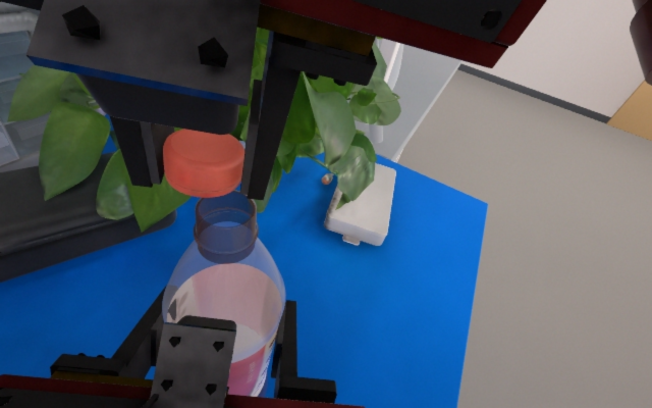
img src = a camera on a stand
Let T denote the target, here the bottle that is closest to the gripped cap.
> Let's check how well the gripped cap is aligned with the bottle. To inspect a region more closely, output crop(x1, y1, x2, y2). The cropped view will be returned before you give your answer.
crop(130, 100, 290, 260)
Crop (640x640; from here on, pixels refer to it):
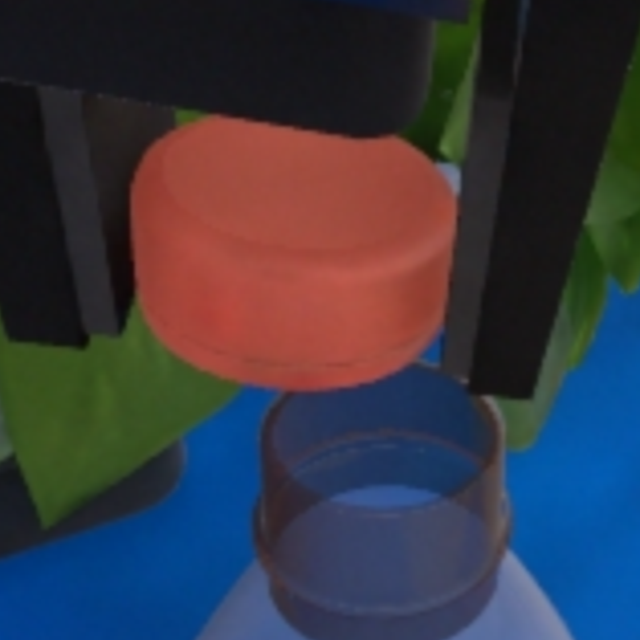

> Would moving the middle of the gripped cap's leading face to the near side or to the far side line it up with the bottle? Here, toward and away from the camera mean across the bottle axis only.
near side

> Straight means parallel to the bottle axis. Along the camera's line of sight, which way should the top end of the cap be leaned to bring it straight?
Toward the camera

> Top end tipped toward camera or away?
away

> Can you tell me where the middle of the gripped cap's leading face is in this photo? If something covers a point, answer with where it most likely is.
[298, 301]

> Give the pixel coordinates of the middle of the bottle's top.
[385, 431]

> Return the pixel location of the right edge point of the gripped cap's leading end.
[445, 308]

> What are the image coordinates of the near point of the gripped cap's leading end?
[297, 393]

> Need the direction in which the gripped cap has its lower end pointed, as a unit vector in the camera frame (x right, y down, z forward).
[-0.26, 0.75, 0.61]

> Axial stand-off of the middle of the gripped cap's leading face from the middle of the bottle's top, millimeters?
11.3 mm

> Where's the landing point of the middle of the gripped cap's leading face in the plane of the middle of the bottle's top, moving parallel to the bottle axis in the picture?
[303, 382]

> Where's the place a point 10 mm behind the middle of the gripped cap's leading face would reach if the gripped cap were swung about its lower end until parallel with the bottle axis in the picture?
[294, 221]
